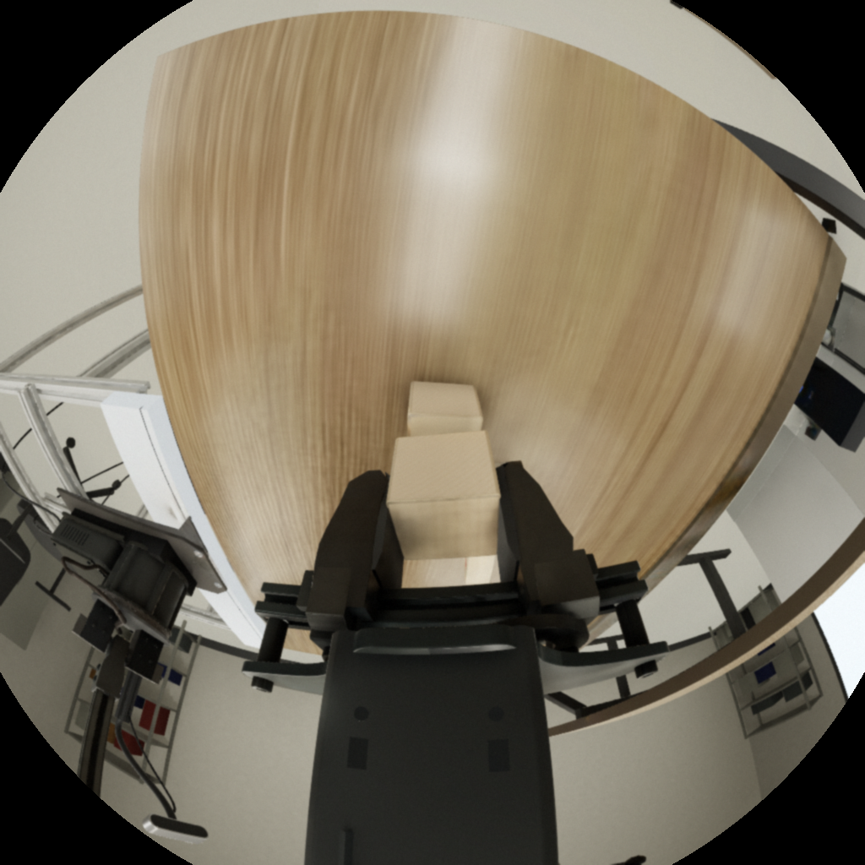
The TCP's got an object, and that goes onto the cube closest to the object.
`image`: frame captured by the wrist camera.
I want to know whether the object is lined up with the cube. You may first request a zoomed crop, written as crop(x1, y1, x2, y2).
crop(350, 340, 620, 610)
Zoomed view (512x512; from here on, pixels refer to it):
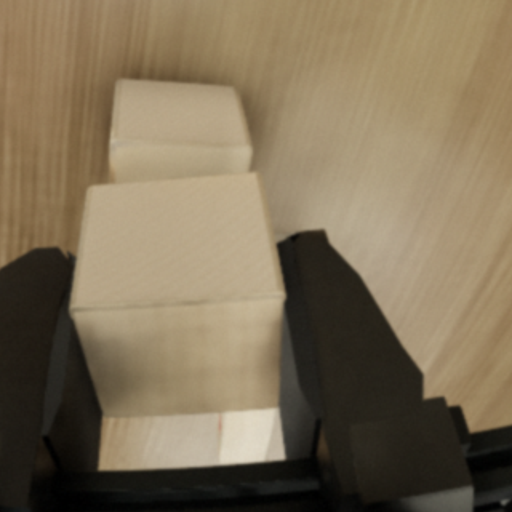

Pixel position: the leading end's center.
(181, 241)

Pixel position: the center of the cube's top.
(177, 198)

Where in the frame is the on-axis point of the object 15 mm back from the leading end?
(183, 299)

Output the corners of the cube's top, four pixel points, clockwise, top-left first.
(109, 140), (255, 147), (236, 249), (106, 243)

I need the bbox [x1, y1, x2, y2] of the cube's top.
[106, 140, 255, 249]

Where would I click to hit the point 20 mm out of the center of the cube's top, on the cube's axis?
(180, 258)

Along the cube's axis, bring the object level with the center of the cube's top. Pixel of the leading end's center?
(177, 165)

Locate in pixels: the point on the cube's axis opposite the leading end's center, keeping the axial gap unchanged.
(181, 276)

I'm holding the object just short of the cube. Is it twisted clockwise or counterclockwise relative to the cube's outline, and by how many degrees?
Counterclockwise, 10 degrees.

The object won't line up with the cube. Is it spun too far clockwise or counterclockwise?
It's spun 10° too far counterclockwise.

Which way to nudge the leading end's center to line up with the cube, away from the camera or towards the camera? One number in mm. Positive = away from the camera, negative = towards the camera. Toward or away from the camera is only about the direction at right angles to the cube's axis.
9

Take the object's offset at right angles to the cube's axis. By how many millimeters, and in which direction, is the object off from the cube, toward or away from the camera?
9 mm toward the camera

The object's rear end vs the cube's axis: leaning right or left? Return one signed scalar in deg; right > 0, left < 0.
-1

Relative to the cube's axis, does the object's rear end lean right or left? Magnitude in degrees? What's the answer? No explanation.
1° left

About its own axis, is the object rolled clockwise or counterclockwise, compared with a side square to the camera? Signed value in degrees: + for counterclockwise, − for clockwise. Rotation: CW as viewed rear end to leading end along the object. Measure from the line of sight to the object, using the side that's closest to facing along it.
3
